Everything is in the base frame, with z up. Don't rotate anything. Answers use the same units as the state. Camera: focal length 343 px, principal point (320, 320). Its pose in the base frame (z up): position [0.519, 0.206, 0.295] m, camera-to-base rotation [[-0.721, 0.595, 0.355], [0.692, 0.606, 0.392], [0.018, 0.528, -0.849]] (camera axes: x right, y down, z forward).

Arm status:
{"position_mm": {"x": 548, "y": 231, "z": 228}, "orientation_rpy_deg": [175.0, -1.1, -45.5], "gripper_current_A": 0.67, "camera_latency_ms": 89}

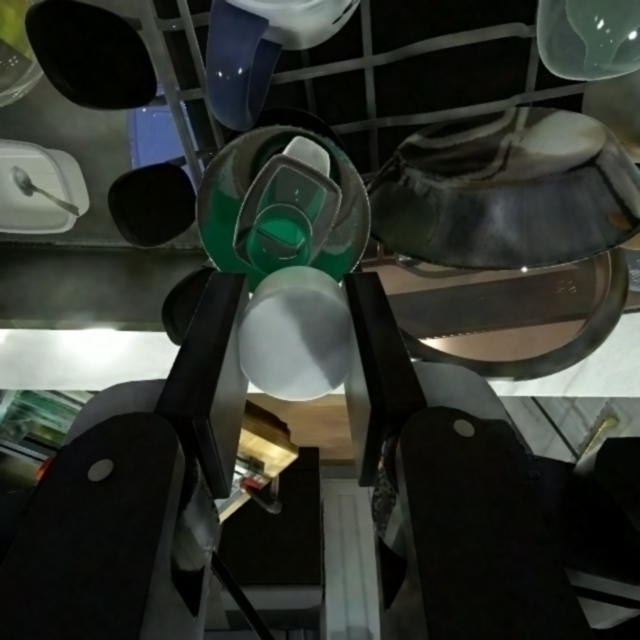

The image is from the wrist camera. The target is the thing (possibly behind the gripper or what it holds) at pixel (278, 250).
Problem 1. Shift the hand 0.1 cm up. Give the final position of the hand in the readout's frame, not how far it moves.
{"x": 548, "y": 231, "z": 229}
